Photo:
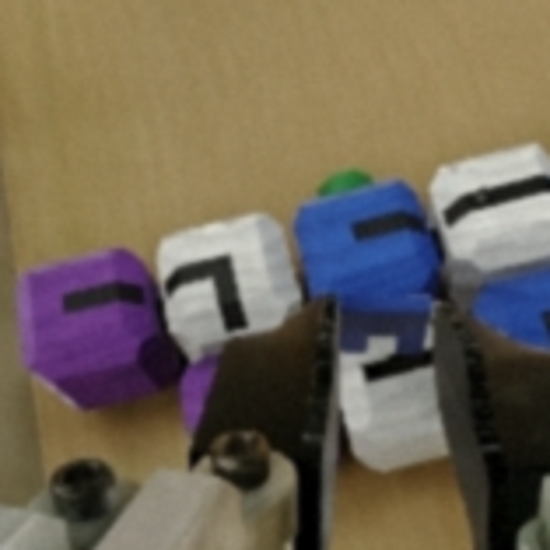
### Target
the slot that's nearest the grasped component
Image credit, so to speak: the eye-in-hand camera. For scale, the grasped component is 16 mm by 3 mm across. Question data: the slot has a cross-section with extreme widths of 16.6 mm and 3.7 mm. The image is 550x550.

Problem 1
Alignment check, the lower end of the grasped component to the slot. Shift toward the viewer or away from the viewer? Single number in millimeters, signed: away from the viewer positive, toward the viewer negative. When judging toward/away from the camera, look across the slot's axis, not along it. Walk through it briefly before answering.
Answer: Lower end at [381, 351], slot at [404, 362]
Gap along the axis ≈ 5.1 mm
Pushed straight in, it lands at [382, 361]
Its miss has a component of 2.0 px away from the viewer
Scale that way ≈ 4.57 px/mm
Offset = 2.0 / 4.57 = 0.4 mm
Answer: -0.4
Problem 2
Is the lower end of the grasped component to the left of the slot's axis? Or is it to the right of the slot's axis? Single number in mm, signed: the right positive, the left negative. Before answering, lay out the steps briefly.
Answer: Lower end at [381, 351], slot at [404, 362]
Gap along the axis ≈ 5.1 mm
Pushed straight in, it lands at [382, 361]
Its miss has a component of 22.6 px to the left
Scale that way ≈ 4.97 px/mm
Offset = 22.6 / 4.97 = 4.5 mm
Answer: -4.5
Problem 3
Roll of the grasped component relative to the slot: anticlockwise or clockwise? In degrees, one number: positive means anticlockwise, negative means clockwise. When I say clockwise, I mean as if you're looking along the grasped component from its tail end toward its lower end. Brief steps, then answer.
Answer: Across its lower end, its midline runs from [342, 351] to [419, 351]
Matched to the slot, that would run from [343, 359] to [418, 342]
So it's rolled about 14° clockwise
Answer: -14
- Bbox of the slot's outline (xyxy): [362, 344, 446, 379]
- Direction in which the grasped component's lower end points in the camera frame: [-0.01, 0.30, 0.95]
